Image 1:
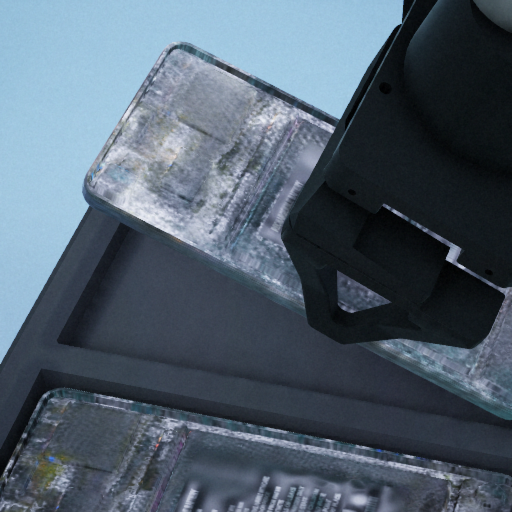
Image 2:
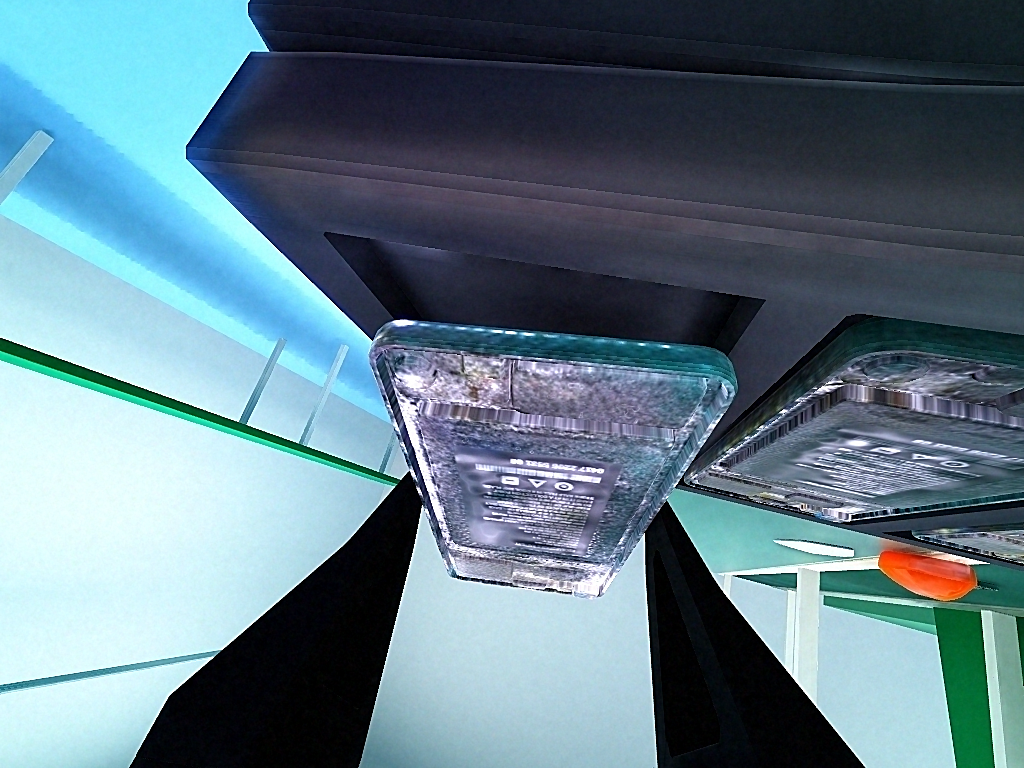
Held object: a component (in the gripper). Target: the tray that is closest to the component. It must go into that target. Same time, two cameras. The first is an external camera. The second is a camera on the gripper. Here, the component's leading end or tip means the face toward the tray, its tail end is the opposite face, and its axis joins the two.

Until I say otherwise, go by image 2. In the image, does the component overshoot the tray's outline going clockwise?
Yes.
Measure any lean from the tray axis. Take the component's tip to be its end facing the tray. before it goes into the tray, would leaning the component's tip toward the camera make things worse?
no
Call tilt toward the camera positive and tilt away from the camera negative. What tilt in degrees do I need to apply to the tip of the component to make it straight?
+20.3°
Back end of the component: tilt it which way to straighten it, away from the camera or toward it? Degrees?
Away from the camera, 20.3°
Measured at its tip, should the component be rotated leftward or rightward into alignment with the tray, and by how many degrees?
Rightward, 7.4°
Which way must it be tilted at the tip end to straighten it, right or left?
right
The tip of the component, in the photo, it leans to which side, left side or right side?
left
